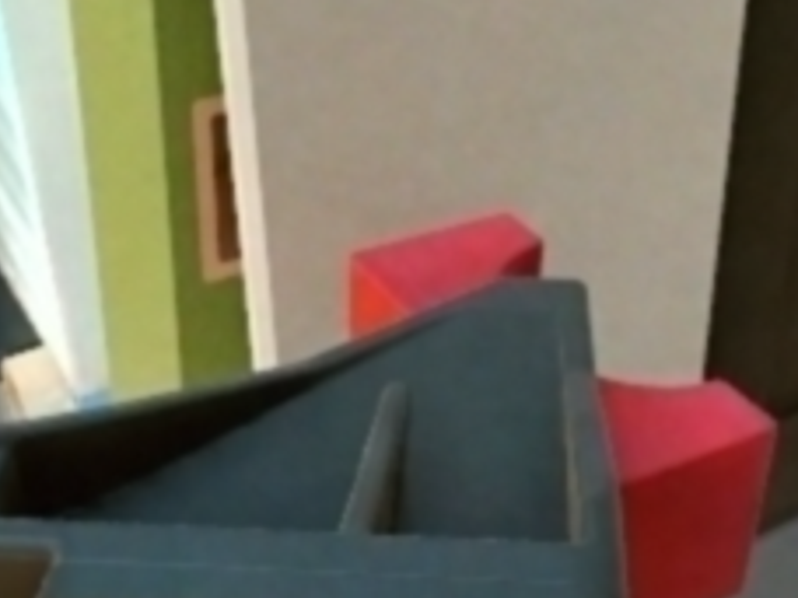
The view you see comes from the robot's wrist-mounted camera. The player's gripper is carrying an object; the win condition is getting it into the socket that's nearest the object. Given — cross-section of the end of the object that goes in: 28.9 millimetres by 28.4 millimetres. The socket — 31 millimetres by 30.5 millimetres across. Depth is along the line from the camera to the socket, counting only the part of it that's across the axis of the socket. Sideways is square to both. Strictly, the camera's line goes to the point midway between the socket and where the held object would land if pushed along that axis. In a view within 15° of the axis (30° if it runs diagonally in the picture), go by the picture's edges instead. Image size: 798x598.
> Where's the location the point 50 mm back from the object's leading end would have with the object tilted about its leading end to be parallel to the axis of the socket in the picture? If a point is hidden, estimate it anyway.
(619, 501)
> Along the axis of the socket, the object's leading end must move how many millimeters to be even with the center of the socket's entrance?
54 mm
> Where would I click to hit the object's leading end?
(425, 308)
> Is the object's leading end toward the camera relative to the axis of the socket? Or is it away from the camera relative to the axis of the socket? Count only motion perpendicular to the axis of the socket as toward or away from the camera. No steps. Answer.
Toward
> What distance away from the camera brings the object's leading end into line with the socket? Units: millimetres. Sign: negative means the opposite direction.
4
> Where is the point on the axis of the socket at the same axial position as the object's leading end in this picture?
(437, 319)
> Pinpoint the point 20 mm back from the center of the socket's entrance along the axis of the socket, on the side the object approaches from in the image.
(339, 222)
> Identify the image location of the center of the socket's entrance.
(290, 173)
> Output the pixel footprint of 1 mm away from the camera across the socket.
4.3
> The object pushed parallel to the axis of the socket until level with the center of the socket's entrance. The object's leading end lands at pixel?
(279, 163)
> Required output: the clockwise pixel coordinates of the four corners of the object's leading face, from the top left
(345, 250), (508, 207), (496, 360), (344, 408)
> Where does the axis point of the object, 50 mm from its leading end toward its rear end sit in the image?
(621, 500)
